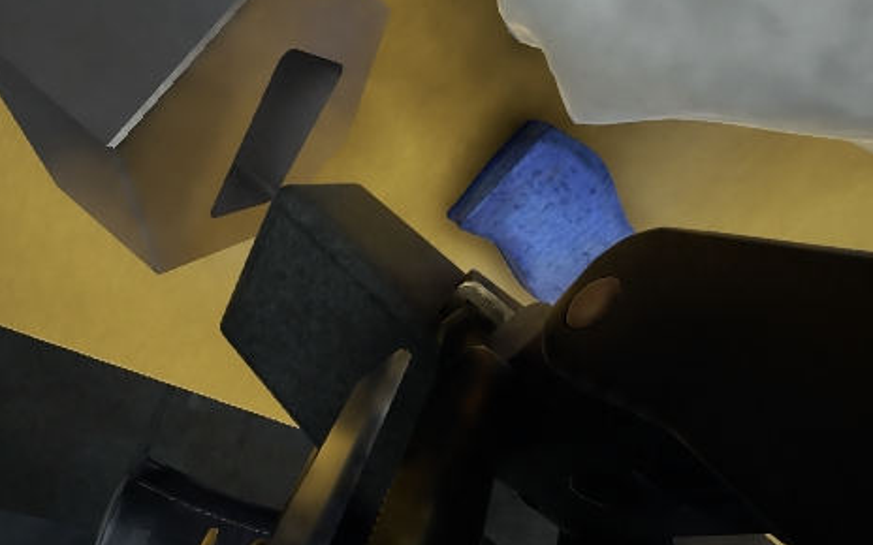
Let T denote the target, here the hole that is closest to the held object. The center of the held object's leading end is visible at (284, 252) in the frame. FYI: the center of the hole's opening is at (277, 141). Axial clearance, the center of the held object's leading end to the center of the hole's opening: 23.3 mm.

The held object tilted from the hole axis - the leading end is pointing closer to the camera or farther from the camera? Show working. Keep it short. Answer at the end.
If it were straight, the held object would be seen about 75° from end-on
It's seen about 61° from end-on
Its rear end leans 75 - 61 = 14° closer to the camera, so its leading end points farther from the camera
=> Farther
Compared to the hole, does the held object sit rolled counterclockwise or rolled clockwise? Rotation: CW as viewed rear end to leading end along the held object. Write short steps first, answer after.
Across its leading end, its midline runs from (256, 311) to (319, 179)
Matched to the hole, that would run from (253, 311) to (321, 179)
So it's rolled about 2° counterclockwise
=> Counterclockwise
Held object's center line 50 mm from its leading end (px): (413, 385)
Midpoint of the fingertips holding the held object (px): (427, 367)
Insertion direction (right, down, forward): [-0.76, -0.65, 0.05]
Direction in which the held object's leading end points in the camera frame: [-0.69, -0.66, 0.29]
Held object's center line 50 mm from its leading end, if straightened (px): (421, 370)
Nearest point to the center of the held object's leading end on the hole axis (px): (338, 192)
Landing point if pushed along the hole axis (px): (222, 199)
